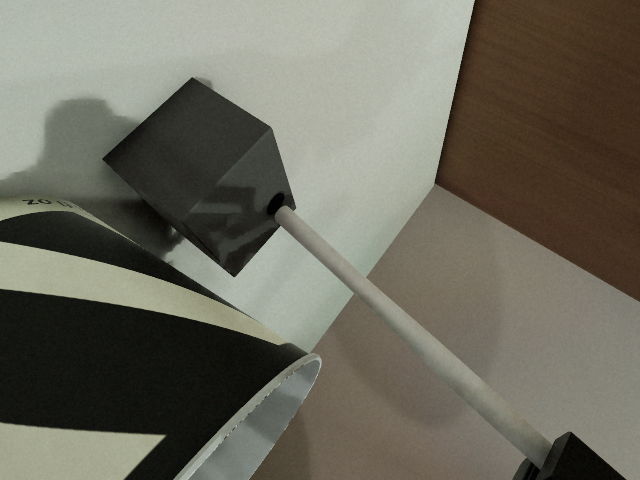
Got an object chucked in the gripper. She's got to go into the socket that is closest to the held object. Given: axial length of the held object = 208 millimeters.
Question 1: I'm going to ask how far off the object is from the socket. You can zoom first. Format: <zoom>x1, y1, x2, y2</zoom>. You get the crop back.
<zoom>230, 170, 340, 280</zoom>
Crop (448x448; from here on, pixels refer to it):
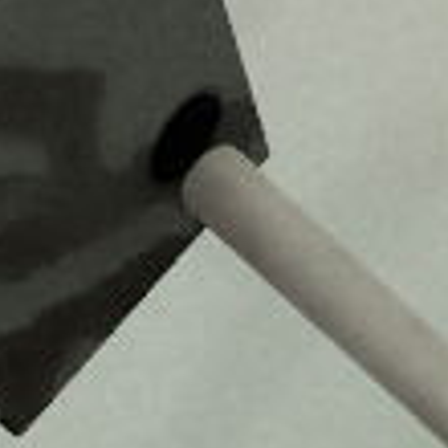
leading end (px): [210, 177]
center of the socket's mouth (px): [184, 138]
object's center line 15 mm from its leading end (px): [310, 270]
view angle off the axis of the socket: 64°
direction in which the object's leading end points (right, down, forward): [-0.67, -0.61, 0.42]
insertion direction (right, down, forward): [-0.78, -0.55, 0.30]
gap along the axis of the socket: 0.005 m
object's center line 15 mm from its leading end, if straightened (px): [327, 261]

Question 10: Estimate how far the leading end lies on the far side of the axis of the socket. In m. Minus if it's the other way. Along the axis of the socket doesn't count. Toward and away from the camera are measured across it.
-0.001

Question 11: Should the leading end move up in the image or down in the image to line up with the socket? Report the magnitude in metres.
0.002 m up

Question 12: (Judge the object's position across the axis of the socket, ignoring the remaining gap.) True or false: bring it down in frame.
False

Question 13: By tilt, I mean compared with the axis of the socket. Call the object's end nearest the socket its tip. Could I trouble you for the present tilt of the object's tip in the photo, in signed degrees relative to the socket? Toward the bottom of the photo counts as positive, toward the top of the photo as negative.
-6°

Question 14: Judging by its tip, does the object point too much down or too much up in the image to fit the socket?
up

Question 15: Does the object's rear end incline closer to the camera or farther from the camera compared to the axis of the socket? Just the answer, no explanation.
closer

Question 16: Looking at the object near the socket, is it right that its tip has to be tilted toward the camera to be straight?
Yes
